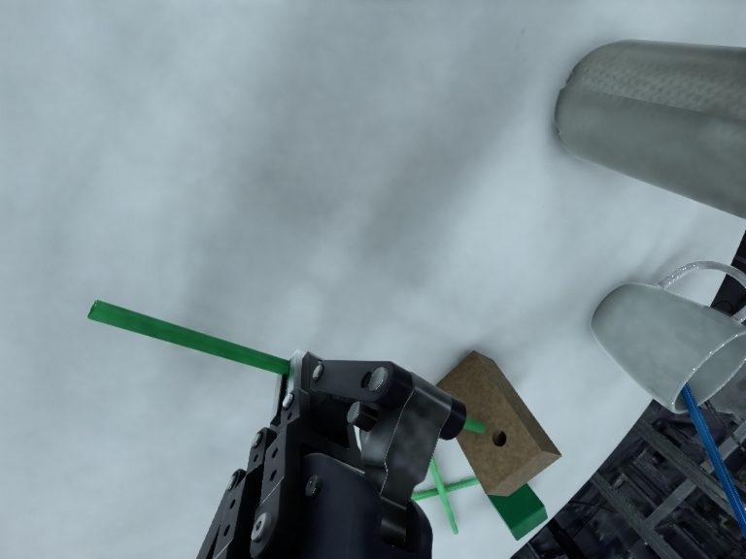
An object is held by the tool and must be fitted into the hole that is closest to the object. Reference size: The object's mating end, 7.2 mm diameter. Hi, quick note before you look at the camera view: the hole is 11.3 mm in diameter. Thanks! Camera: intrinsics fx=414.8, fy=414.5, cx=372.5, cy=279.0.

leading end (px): (481, 428)
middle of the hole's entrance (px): (499, 438)
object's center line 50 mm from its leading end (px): (439, 415)
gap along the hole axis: 10 mm
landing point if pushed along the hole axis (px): (488, 430)
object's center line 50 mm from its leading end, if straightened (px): (440, 417)
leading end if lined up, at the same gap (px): (492, 436)

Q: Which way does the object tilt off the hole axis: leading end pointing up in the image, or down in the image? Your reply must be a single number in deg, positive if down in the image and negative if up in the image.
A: 1

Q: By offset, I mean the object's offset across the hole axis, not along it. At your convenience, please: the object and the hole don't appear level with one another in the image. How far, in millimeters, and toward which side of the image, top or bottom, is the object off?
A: Toward the top, 4 mm

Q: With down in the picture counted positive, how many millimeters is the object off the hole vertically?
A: -4 mm

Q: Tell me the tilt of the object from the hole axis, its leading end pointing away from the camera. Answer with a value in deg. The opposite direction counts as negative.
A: -1

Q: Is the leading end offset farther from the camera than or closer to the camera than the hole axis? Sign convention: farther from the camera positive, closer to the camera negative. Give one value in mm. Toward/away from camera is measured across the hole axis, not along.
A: 9

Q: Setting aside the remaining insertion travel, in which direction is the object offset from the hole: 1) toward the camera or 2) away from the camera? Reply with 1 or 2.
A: 2
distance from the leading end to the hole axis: 10 mm
